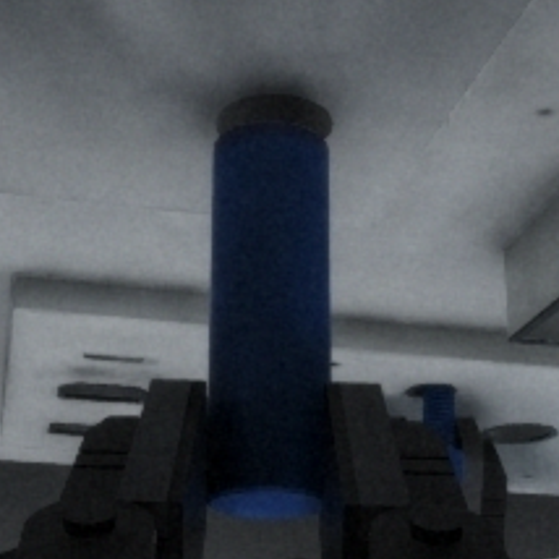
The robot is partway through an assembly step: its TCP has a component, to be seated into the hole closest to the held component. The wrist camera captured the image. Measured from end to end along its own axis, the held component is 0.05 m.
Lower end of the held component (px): (270, 148)
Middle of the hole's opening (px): (274, 125)
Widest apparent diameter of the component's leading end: 116 px
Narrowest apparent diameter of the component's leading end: 57 px
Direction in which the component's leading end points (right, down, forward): [0.02, -0.95, 0.30]
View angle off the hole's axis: 60°
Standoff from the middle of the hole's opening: 7 mm
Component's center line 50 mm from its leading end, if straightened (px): (268, 503)
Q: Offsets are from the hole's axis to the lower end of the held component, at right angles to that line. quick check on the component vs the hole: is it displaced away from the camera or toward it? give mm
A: toward the camera, 6 mm
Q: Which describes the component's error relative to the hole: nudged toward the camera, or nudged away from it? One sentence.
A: It's nudged toward the camera.
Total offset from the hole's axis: 6 mm
